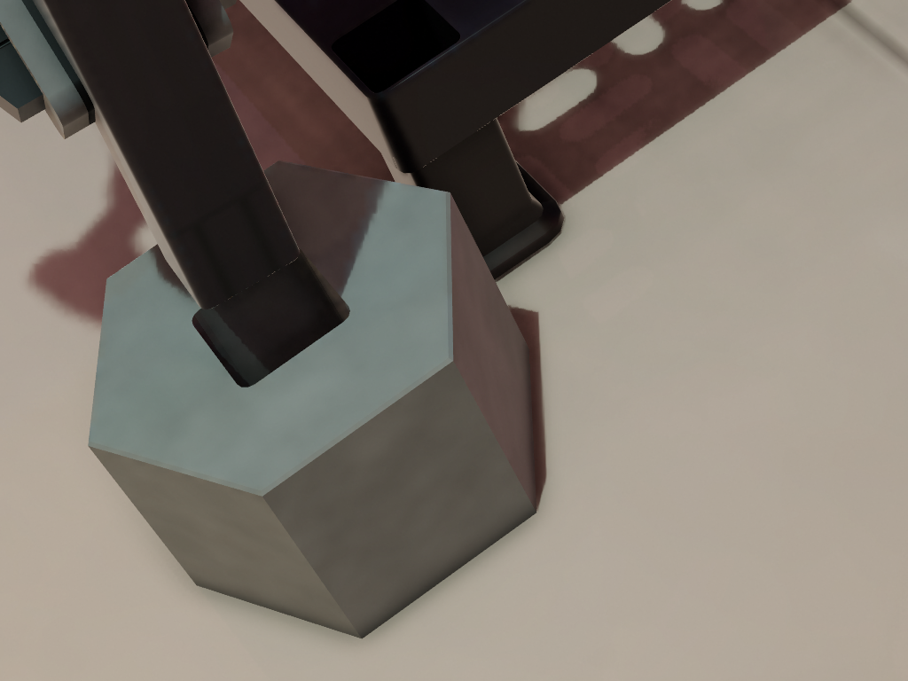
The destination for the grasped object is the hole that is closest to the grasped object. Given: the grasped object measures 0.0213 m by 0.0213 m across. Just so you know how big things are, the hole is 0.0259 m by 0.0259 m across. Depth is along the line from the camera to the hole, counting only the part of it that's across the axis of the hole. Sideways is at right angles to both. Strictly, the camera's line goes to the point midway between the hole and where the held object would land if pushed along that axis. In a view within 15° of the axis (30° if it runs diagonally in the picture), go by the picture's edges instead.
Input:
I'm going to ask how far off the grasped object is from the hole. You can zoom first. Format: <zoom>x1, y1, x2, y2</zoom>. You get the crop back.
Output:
<zoom>0, 0, 520, 520</zoom>
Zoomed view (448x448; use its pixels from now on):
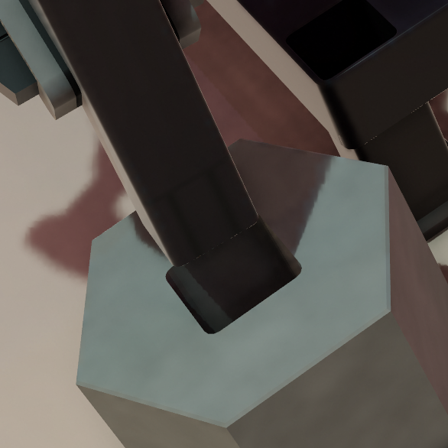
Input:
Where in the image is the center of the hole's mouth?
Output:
(232, 272)
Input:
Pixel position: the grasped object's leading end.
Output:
(200, 220)
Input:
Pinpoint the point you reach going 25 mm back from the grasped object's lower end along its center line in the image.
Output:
(159, 136)
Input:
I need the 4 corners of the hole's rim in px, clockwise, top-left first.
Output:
(161, 274), (254, 209), (306, 270), (209, 338)
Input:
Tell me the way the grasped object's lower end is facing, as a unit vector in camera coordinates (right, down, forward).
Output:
[0.28, 0.68, 0.67]
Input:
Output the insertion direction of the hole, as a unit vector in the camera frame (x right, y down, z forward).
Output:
[0.33, 0.61, 0.72]
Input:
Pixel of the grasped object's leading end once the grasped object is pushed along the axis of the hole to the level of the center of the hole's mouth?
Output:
(232, 272)
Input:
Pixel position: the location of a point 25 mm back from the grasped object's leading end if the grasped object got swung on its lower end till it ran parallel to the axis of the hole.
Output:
(152, 144)
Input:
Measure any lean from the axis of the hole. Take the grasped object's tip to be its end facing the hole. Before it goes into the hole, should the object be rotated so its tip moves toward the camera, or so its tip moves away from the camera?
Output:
It should be rotated so its tip moves away from the camera.
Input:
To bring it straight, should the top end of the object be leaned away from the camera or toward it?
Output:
Lean it 3 degrees toward the camera.
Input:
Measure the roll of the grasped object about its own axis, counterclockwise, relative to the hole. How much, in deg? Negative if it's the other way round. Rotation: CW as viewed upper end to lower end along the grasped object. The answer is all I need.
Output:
-1
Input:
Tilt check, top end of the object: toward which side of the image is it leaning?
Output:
Right
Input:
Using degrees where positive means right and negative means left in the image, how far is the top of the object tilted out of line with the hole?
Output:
5°
